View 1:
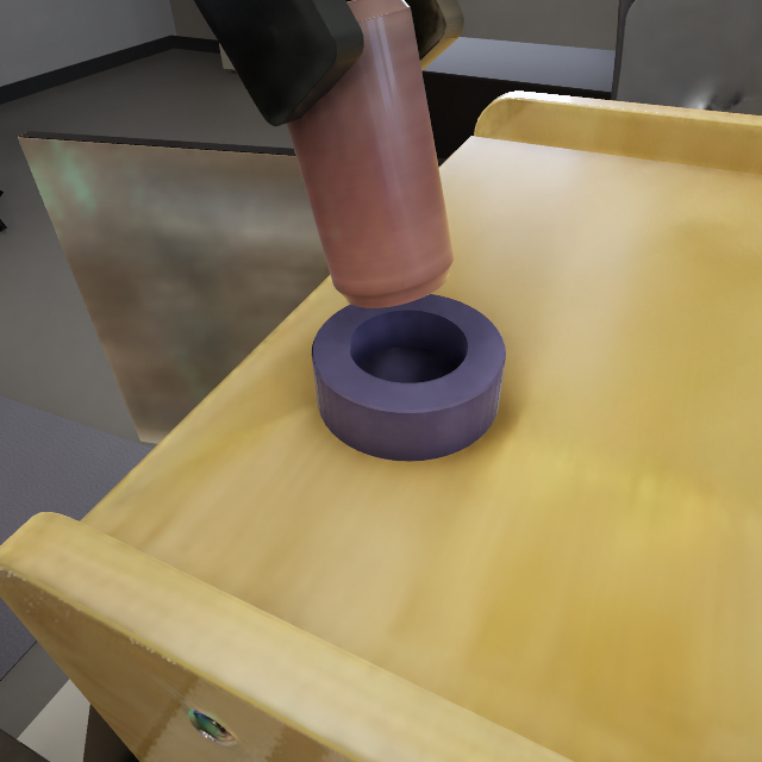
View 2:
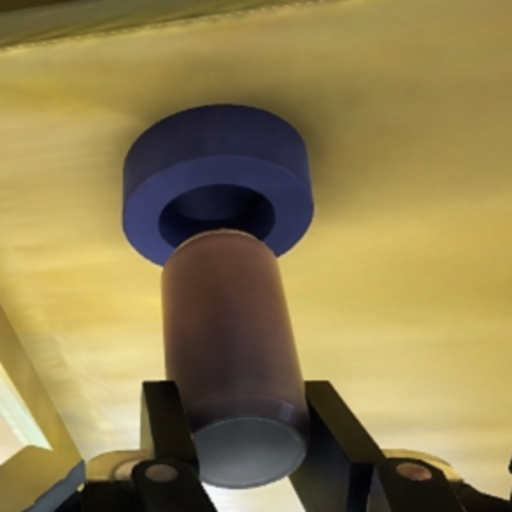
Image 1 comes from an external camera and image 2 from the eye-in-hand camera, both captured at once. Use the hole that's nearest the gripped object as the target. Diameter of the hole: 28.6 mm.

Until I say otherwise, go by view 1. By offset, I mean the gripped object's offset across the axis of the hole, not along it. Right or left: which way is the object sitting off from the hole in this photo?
left

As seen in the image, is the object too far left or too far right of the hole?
Too far left

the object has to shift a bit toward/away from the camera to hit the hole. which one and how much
toward, 1 mm

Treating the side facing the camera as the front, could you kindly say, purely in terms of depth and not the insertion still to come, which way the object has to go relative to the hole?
Toward the front

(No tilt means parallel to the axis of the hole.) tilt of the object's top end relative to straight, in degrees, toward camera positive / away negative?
-9.5°

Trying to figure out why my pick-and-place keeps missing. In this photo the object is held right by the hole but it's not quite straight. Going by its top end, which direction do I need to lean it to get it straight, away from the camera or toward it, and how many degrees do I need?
Toward the camera, 9.5°

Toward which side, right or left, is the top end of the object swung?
left
